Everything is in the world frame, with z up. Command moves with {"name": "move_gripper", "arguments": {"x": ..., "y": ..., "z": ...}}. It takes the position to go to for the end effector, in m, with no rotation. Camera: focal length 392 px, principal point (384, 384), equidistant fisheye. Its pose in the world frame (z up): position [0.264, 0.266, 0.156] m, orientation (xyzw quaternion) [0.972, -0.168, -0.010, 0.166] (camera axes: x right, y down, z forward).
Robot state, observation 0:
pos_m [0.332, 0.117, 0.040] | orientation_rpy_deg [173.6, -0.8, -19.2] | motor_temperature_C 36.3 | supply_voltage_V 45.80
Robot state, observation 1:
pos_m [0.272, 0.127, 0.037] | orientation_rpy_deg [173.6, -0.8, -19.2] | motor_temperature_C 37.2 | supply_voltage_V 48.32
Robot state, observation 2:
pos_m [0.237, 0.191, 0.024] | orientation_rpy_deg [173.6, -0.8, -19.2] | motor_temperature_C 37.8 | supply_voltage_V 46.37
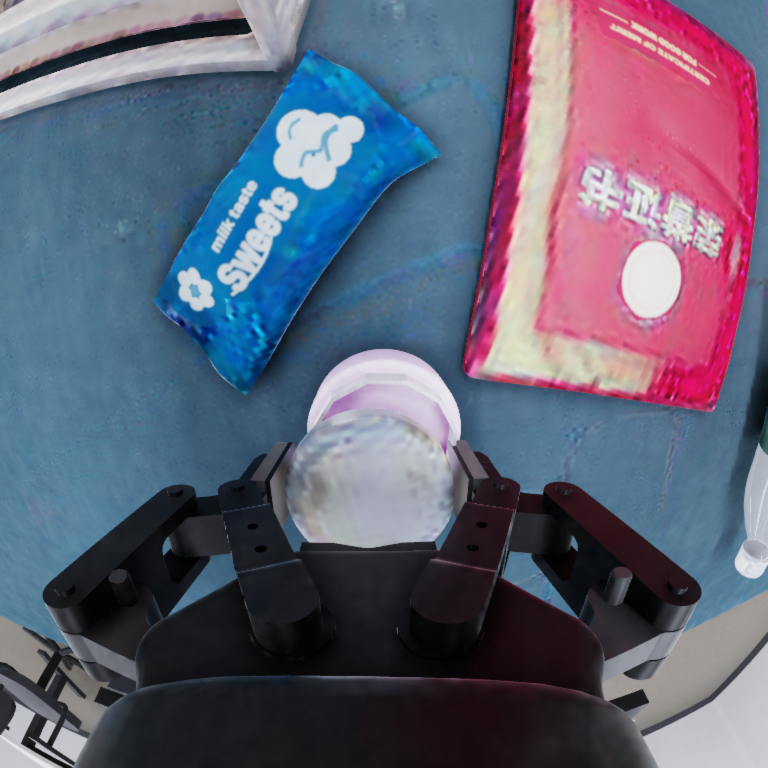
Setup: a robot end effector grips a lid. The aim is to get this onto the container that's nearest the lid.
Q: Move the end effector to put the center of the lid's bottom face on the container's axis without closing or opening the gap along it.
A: {"name": "move_gripper", "arguments": {"x": 0.246, "y": 0.201, "z": 0.024}}
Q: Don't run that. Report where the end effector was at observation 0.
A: [0.332, 0.117, 0.040]
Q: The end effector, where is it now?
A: [0.237, 0.191, 0.024]
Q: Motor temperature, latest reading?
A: 37.8 C
